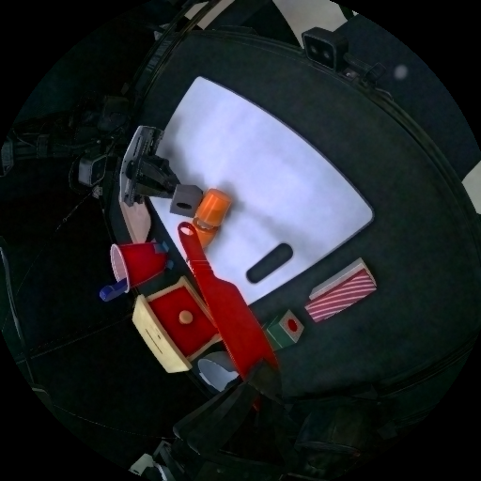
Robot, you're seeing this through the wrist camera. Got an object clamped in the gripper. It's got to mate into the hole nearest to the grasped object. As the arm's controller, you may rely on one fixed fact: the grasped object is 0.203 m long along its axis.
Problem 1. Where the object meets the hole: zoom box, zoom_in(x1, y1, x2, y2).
zoom_in(90, 150, 210, 270)
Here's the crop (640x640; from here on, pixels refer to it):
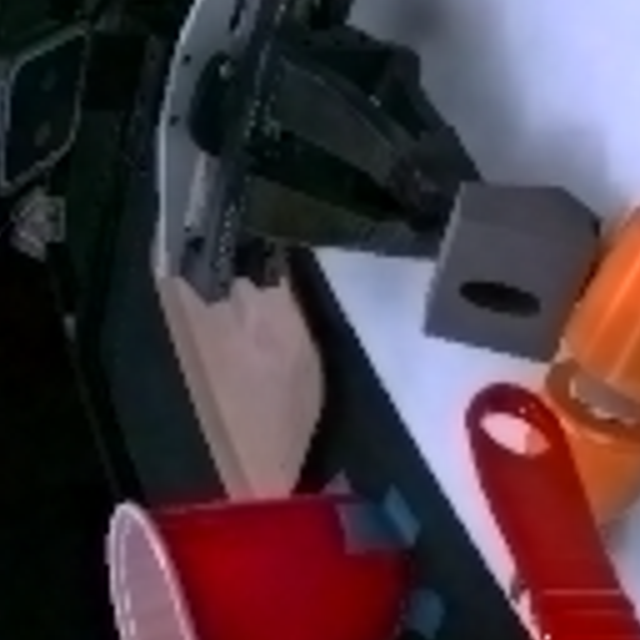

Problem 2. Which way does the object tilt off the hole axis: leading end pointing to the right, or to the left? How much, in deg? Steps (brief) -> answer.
Leading end at (498, 391)
50 mm back along its center line: (568, 551)
If it were straight, that would be at (504, 550)
The difference has a component of 64.0 px to the right
At about 5.27 px/mm, that's 64.0 / 5.27 = 12.1 mm
Its rear end leans asin(12.1 / 50) = 14° that way, so its leading end points to the left
Answer: left, 14°

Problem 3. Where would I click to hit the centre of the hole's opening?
(501, 298)

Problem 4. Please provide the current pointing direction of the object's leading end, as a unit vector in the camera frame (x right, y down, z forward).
[-0.48, -0.67, 0.57]

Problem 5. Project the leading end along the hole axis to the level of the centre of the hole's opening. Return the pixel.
(496, 287)
